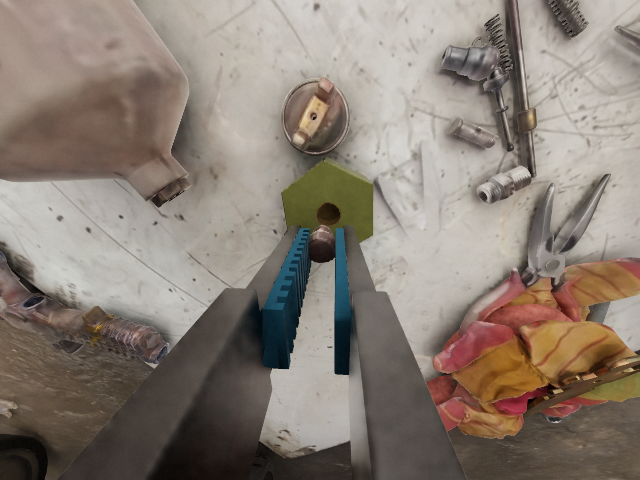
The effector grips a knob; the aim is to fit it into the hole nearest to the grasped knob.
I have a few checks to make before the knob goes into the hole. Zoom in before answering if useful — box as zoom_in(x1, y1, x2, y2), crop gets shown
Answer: zoom_in(280, 180, 380, 280)
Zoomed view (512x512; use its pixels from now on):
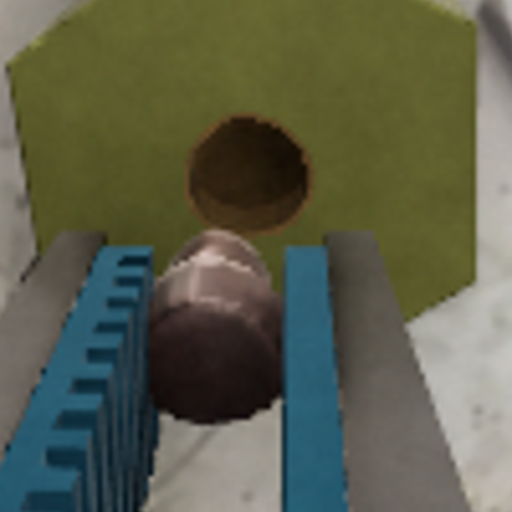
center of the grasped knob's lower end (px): [219, 267]
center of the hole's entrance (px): [247, 177]
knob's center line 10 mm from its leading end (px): [212, 335]
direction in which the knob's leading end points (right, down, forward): [0.06, -0.54, 0.84]
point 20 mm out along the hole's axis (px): [240, 244]
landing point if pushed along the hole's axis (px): [234, 161]
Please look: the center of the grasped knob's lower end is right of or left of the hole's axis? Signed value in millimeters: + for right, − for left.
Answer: -1.6
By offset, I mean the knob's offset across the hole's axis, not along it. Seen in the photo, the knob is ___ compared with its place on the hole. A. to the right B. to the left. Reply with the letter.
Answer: B
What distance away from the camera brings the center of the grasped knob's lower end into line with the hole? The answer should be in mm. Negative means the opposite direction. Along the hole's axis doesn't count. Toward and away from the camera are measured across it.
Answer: 1.6
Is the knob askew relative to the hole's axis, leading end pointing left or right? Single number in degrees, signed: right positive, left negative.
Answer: -1
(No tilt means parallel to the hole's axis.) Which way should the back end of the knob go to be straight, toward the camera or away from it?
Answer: Toward the camera, by 9°.
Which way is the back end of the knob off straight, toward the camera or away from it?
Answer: Away from the camera, by 9°.
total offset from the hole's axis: 2.3 mm
